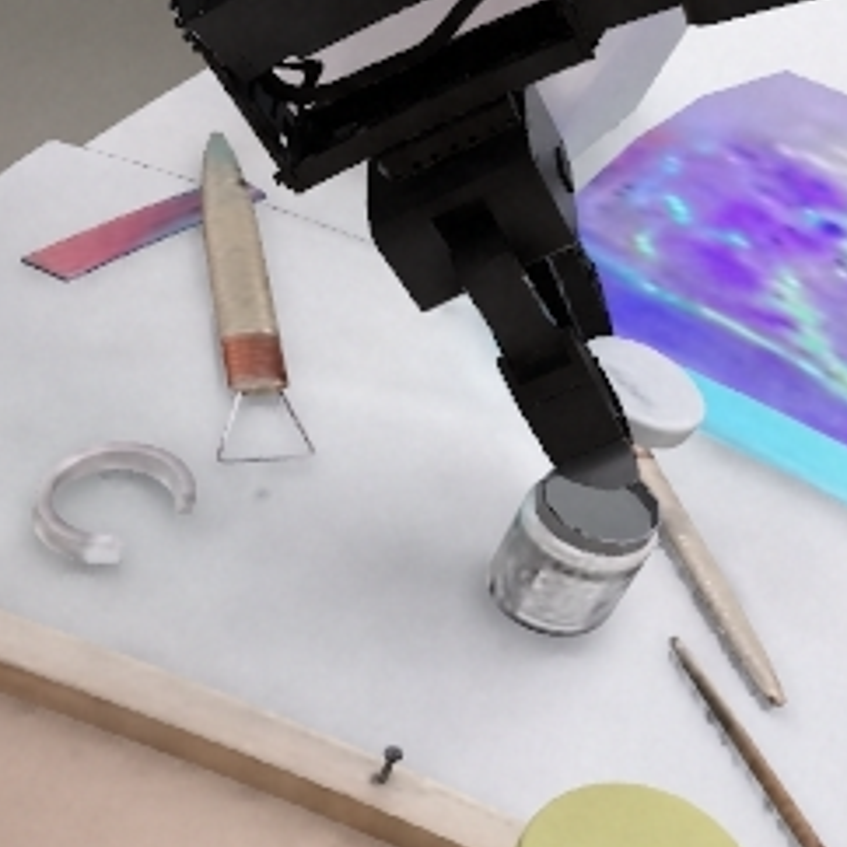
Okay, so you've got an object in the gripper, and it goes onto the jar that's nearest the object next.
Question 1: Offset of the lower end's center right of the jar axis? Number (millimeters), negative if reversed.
-12.9
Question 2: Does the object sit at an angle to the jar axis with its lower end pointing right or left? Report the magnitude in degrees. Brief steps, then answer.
Lower end at [627, 400]
10 mm back along its center line: [642, 383]
If it were straight, that would be at [639, 382]
The difference has a component of 3.0 px right
At about 2.47 px/mm, that's 3.0 / 2.47 = 1.2 mm
Its back end leans asin(1.2 / 10) = 7° that way, so its lower end points left
Answer: left, 7°
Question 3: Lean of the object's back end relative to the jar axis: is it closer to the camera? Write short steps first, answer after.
If it were straight, the object would be seen about 57° from end-on
It's seen about 61° from end-on
Its back end leans 61 - 57 = 4° farther from the camera, so its lower end points closer to the camera
Answer: no
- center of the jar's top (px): [602, 500]
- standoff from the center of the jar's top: 34.7 mm
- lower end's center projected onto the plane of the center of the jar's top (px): [590, 462]
